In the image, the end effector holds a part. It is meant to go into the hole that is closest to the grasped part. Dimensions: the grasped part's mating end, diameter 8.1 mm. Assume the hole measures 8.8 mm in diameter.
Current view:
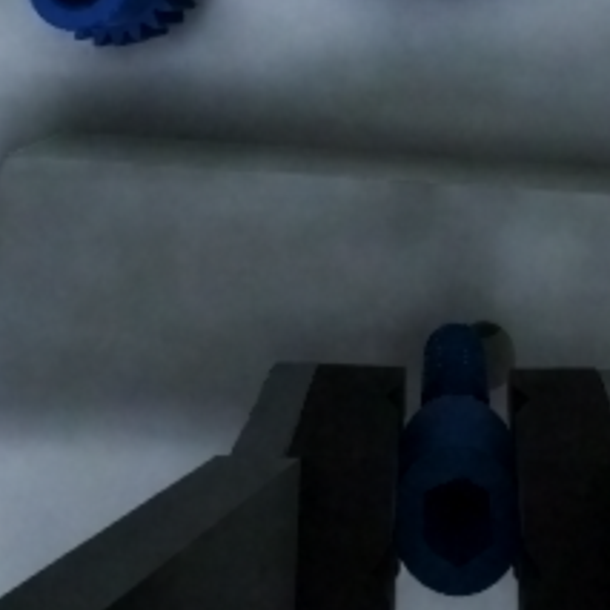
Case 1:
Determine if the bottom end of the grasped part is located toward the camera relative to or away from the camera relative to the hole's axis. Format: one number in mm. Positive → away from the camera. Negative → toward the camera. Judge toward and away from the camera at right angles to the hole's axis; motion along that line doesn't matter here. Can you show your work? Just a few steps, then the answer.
Leading end at [454, 353], hole at [484, 356]
Gap along the axis ≈ 6.2 mm
Pushed straight in, it lands at [454, 328]
Its miss has a component of 28.4 px toward the camera
Scale that way ≈ 7.57 px/mm
Offset = 28.4 / 7.57 = 3.8 mm
Answer: -3.8

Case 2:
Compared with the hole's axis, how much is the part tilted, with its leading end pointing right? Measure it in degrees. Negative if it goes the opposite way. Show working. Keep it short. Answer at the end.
Leading end at [454, 353]
20 mm back along its center line: [456, 461]
If it were straight, that would be at [453, 462]
The difference has a component of 3.1 px right
At about 9.53 px/mm, that's 3.1 / 9.53 = 0.3 mm
Its rear end leans asin(0.3 / 20) = 1° that way, so its leading end points left
Answer: -1
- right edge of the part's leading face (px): [484, 352]
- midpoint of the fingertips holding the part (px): [456, 426]
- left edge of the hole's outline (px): [453, 357]
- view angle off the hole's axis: 28 degrees
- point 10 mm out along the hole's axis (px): [487, 401]
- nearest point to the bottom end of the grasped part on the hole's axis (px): [486, 383]
